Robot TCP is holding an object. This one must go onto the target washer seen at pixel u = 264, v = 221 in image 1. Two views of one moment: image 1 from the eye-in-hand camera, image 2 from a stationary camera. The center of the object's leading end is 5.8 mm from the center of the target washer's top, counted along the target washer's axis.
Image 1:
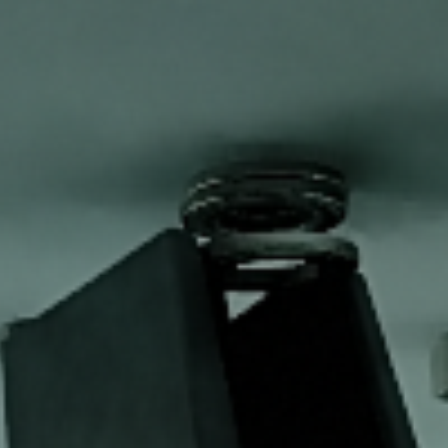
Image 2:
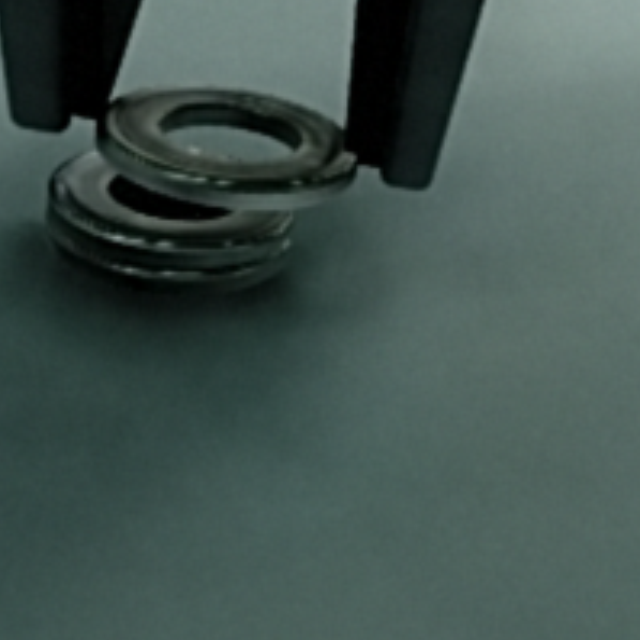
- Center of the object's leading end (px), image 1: (270, 255)
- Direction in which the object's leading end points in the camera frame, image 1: [-0.06, -0.94, 0.32]
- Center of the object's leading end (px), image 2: (229, 154)
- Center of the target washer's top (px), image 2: (176, 190)
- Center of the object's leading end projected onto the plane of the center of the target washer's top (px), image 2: (223, 221)
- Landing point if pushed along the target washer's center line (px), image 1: (268, 205)

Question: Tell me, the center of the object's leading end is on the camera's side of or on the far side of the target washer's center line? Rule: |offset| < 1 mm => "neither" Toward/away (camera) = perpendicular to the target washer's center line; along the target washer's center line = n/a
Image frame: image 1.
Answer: Camera's side

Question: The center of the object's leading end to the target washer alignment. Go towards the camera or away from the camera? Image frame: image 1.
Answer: Away

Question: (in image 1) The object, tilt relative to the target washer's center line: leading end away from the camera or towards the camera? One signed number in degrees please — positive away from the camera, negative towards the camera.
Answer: 0

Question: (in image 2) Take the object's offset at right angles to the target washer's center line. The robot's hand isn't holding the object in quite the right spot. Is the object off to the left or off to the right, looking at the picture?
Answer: It's off to the right.
